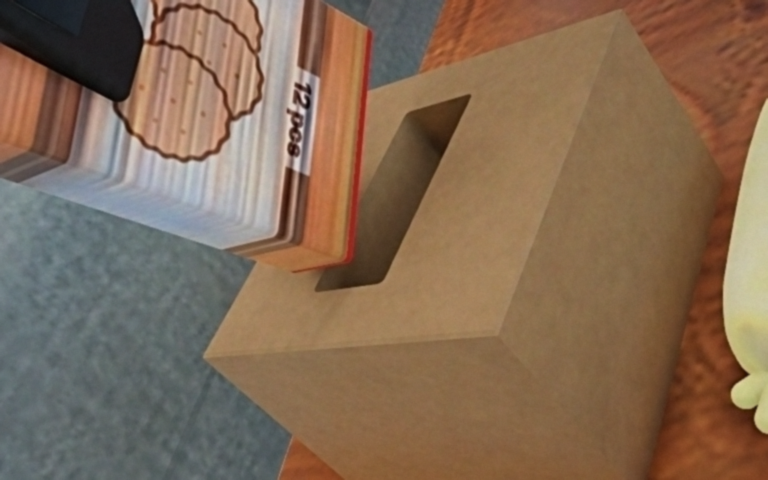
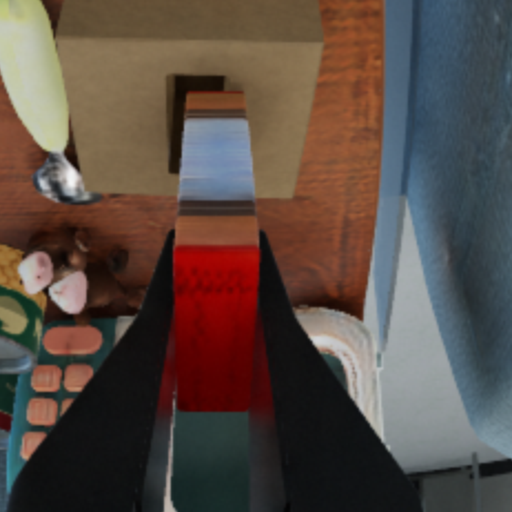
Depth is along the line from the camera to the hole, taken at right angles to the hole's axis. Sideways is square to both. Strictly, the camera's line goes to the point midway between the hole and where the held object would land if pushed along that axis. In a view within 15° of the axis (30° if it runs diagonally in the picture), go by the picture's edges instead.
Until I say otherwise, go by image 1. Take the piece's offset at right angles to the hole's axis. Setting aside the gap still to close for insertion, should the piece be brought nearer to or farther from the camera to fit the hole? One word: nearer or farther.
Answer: nearer

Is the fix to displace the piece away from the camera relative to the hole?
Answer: No

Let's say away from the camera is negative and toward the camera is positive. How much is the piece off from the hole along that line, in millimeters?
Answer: -4.4 mm

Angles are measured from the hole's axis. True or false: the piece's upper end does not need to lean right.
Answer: false

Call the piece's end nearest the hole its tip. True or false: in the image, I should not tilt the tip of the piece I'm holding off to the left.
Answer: False

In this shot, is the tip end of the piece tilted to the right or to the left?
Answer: It's tilted to the right.

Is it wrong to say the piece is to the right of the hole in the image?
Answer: Yes

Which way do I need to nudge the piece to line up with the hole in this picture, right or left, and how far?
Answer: Right, 4.0 mm

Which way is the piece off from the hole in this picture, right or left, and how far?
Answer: Left, 4.0 mm

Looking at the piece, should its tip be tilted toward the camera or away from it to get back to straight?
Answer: toward

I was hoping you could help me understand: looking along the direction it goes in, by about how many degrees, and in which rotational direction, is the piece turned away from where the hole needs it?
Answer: 1.5° counterclockwise
